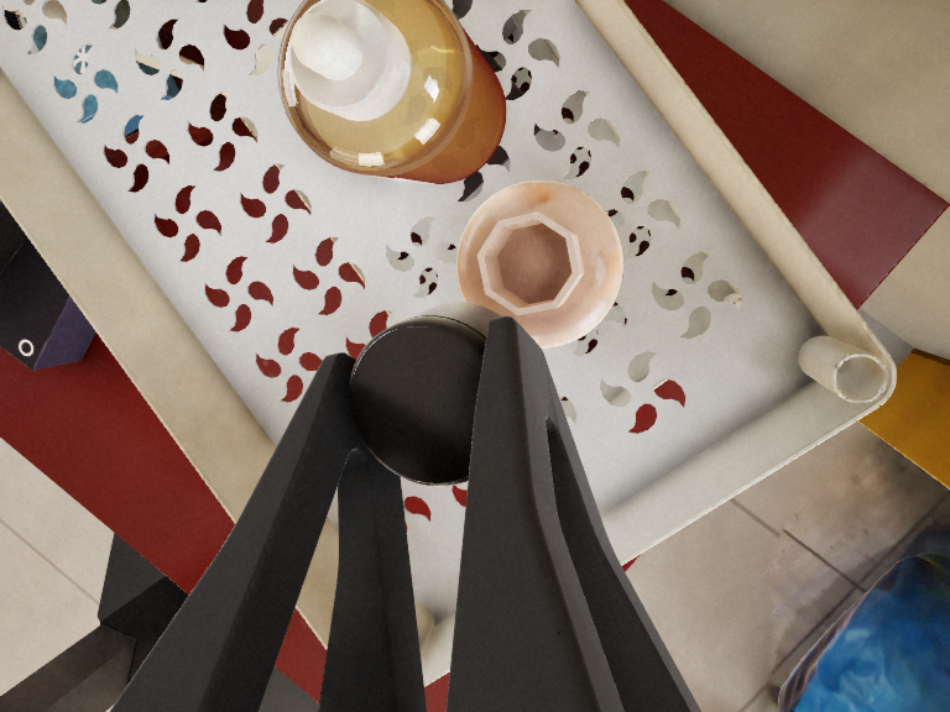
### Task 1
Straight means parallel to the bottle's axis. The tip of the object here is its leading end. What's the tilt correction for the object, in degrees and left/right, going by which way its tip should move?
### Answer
7° left
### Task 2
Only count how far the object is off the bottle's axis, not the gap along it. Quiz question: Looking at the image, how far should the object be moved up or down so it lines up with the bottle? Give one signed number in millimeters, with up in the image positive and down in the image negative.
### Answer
+18.9 mm
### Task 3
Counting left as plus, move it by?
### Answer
-7.3 mm
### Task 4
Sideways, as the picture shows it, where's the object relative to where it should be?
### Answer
Too far left
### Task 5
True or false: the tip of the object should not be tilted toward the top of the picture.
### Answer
True
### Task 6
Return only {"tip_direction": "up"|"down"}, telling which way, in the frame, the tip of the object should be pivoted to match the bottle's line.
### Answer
{"tip_direction": "down"}
